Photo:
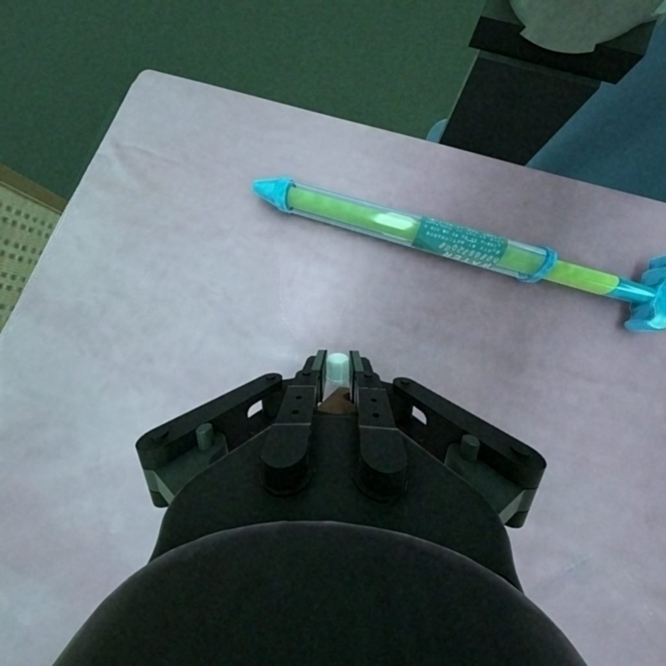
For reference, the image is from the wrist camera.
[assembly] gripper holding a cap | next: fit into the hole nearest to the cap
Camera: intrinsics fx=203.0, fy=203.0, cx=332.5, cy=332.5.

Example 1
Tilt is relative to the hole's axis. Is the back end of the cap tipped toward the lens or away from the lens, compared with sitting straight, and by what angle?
Toward the lens, 15°

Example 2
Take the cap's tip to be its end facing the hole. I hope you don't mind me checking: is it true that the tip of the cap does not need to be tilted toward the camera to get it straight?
No

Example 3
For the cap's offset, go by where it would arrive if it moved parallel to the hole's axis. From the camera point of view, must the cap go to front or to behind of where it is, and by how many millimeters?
To behind, 3 mm

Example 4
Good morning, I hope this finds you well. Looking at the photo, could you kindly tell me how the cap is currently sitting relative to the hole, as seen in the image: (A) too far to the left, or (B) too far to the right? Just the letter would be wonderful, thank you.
A
